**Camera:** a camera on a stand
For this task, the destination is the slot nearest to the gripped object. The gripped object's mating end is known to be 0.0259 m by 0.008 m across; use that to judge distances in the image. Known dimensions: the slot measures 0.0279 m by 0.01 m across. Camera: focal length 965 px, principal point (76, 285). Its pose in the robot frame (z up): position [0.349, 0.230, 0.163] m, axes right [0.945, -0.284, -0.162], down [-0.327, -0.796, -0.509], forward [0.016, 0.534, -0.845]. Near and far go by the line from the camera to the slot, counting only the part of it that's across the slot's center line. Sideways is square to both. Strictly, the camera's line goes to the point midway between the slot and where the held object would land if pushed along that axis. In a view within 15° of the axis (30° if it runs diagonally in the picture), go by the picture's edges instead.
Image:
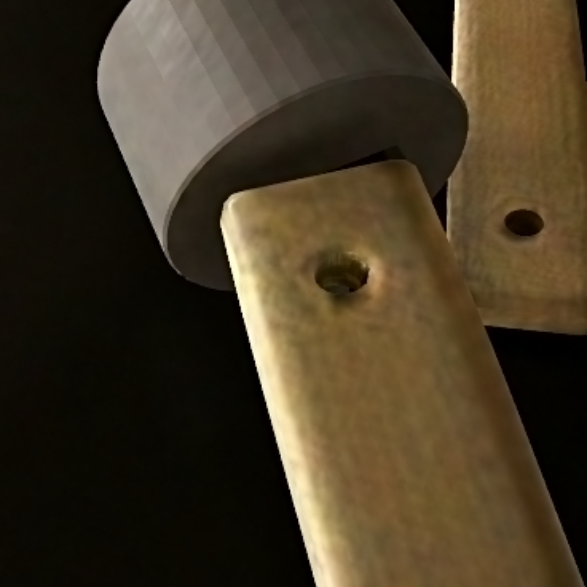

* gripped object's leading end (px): (312, 186)
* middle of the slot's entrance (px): (316, 196)
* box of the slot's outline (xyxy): [224, 140, 408, 247]
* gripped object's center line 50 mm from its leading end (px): (430, 562)
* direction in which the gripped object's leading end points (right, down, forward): [-0.12, -0.84, 0.53]
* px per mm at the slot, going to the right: 7.0
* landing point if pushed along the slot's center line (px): (292, 149)
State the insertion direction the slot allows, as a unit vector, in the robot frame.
[0.00, 1.00, 0.00]
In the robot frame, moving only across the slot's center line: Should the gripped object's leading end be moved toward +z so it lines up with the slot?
no
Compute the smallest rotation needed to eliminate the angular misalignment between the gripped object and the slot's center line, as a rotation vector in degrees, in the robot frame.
[0, 0, 10]
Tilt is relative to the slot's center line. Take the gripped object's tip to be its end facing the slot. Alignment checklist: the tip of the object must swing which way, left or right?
left
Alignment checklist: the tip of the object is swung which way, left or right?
right
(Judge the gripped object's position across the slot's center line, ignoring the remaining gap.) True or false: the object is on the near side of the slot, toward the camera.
True
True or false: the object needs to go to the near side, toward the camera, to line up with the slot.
False
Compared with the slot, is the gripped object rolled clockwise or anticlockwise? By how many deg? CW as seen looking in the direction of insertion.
clockwise, 1°
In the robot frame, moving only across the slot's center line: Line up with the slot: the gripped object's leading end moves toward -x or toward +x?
+x
